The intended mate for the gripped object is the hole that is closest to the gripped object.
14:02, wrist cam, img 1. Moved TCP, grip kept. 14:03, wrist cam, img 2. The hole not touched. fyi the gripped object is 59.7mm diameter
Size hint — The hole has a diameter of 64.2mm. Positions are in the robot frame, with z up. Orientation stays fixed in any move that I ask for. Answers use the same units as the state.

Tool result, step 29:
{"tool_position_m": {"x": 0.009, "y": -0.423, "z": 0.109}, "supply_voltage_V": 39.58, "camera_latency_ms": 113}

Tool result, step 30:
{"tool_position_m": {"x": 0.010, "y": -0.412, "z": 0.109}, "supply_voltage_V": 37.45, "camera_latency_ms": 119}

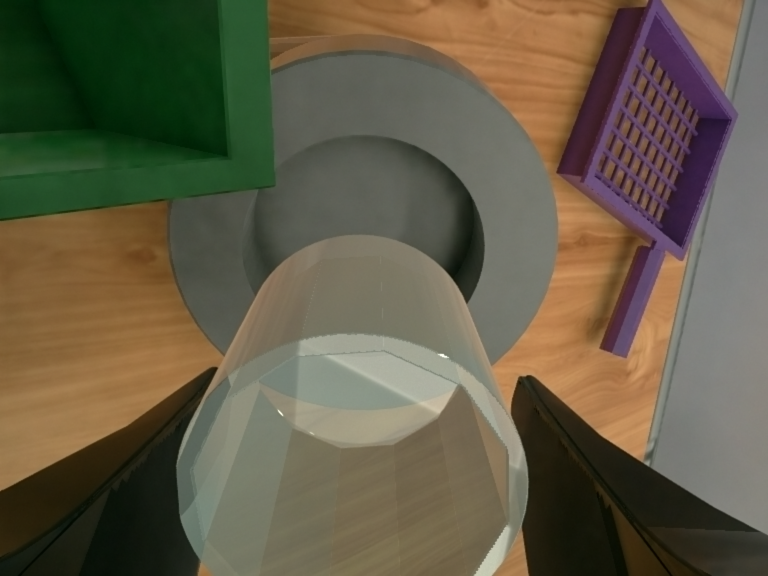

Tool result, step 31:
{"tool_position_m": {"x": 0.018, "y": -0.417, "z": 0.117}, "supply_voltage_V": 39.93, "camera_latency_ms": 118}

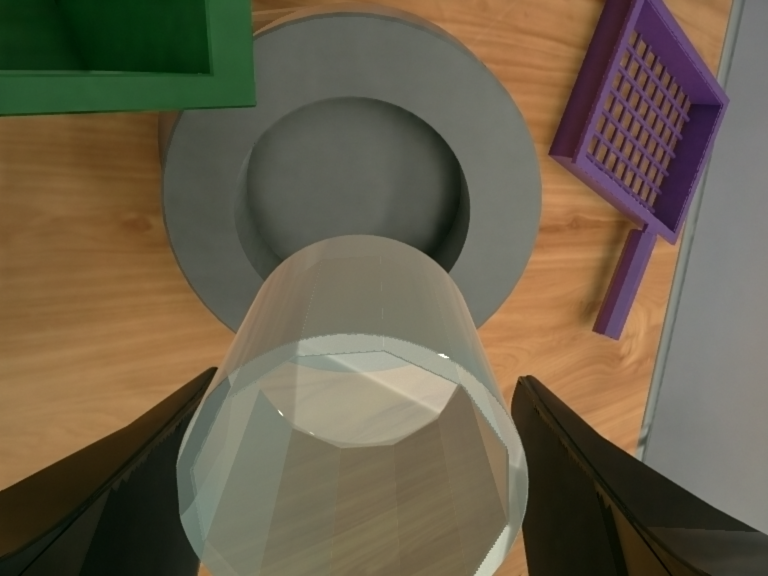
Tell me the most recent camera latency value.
118 ms

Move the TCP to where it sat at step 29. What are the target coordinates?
{"x": 0.009, "y": -0.423, "z": 0.109}

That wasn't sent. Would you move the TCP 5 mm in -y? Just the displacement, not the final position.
{"x": 0.000, "y": -0.005, "z": 0.000}
